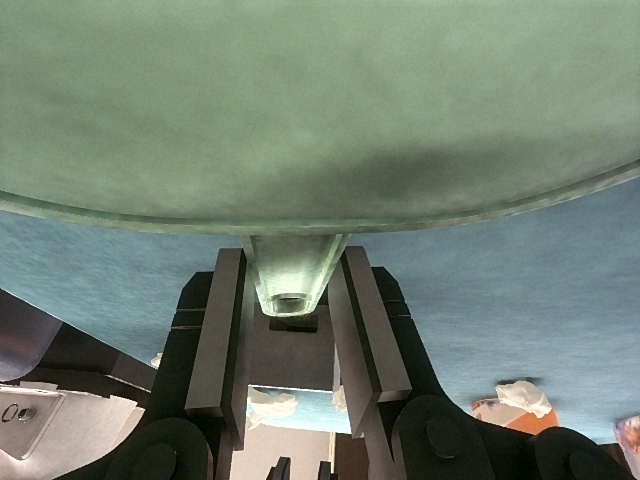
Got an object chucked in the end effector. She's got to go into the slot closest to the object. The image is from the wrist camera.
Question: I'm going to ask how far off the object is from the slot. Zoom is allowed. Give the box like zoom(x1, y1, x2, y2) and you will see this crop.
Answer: zoom(140, 170, 350, 380)
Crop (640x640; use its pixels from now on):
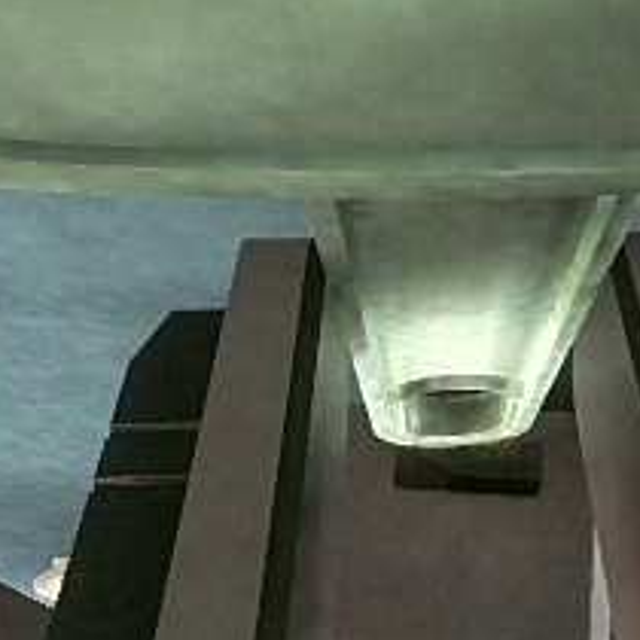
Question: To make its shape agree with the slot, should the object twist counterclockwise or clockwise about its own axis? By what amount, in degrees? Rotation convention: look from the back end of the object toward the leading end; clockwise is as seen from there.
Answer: Clockwise, 8.0°
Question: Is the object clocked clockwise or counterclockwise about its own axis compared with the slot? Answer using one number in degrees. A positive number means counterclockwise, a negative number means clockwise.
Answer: 8.0
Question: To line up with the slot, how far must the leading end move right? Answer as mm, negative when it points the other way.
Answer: 0
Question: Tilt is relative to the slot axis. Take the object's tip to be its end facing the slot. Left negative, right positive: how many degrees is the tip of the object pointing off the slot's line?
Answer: -12.5°
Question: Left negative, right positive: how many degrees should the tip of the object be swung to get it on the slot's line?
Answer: 12.5°
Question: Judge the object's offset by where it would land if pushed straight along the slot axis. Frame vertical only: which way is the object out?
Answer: Toward the top
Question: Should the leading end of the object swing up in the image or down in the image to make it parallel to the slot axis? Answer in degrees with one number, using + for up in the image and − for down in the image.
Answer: 0.5
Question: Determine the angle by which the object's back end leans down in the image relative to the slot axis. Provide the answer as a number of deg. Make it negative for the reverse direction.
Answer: -0.5
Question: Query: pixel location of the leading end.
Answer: (451, 423)
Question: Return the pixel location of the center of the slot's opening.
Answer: (468, 465)
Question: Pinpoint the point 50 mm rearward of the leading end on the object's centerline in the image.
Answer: (463, 298)
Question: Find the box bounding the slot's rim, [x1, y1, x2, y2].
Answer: [391, 434, 544, 497]
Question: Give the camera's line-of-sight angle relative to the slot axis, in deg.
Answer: 14.4°
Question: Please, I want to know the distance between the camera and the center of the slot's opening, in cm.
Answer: 14.4 cm
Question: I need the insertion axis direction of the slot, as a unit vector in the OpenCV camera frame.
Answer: [0.10, 0.42, 0.90]
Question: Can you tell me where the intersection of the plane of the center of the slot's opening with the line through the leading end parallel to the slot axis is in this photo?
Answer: (467, 441)
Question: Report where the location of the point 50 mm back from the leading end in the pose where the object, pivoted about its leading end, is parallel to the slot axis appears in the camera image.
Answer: (342, 303)
